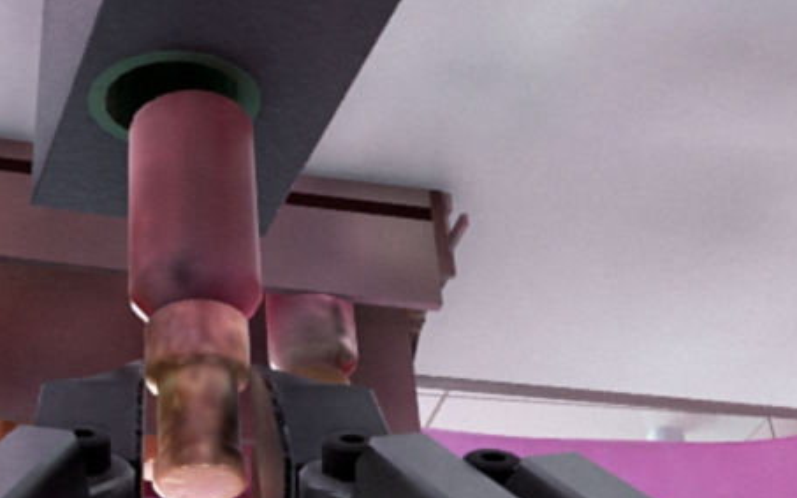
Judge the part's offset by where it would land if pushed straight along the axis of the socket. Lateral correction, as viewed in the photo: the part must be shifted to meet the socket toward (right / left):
Left

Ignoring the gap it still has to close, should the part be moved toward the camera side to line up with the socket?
No

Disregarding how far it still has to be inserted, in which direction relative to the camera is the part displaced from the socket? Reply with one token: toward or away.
toward

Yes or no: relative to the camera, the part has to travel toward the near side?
No
